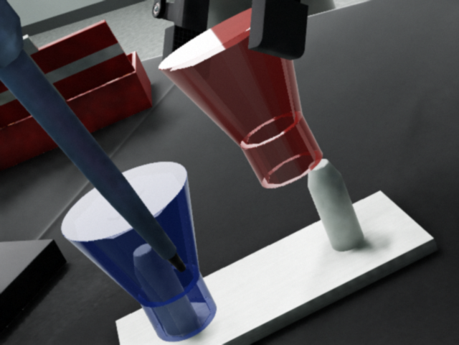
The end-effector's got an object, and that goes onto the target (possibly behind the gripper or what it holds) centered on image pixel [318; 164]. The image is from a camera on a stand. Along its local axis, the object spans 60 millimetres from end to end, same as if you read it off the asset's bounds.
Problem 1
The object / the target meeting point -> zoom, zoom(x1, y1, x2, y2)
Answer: zoom(230, 100, 340, 210)
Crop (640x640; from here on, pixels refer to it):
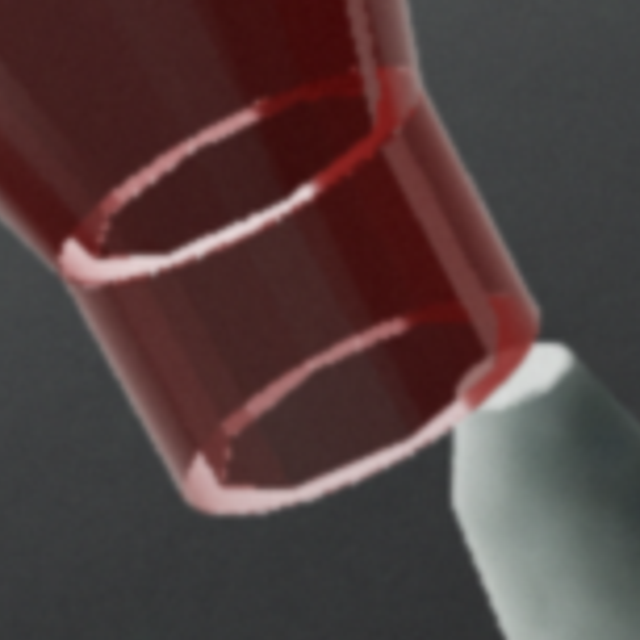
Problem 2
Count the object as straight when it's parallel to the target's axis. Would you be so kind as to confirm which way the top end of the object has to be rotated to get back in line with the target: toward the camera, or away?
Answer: Toward
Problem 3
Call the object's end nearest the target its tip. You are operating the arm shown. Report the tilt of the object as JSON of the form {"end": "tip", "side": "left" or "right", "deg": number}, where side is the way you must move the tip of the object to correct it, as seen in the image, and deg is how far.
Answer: {"end": "tip", "side": "left", "deg": 6}
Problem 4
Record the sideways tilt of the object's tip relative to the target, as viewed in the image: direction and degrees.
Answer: Right, 6°
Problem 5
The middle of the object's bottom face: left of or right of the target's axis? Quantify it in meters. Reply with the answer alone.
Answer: 0.010 m left
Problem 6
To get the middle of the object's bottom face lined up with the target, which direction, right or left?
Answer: right
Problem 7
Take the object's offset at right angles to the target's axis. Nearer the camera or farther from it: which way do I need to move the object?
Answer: Farther from it.
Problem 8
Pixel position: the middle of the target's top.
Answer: (512, 373)
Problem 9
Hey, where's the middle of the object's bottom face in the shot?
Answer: (361, 405)
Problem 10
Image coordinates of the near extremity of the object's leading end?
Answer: (381, 472)
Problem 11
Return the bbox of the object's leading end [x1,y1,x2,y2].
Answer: [183, 296, 542, 517]
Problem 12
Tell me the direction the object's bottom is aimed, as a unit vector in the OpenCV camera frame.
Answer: [0.47, 0.83, 0.30]
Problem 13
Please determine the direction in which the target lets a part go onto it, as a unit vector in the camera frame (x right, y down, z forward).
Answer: [0.37, 0.83, 0.42]
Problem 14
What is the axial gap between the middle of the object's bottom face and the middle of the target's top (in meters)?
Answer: 0.003
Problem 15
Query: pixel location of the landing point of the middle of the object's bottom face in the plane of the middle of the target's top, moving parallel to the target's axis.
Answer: (373, 436)
